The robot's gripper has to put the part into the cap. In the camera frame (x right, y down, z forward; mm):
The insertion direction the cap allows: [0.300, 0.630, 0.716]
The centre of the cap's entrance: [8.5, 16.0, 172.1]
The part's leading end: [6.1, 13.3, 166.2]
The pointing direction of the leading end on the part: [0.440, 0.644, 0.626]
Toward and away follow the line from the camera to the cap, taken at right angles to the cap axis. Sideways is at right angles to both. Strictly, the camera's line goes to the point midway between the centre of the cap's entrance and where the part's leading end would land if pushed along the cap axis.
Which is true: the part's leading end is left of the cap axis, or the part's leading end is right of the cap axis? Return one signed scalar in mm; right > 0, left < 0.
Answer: -1
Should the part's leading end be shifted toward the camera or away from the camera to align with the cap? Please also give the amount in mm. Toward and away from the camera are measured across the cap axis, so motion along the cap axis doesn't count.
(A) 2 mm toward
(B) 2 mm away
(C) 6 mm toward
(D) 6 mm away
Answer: B
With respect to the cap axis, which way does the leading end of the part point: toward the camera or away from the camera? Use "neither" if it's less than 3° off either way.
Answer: Toward
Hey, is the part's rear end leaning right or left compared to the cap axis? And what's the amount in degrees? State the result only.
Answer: Left, 7°
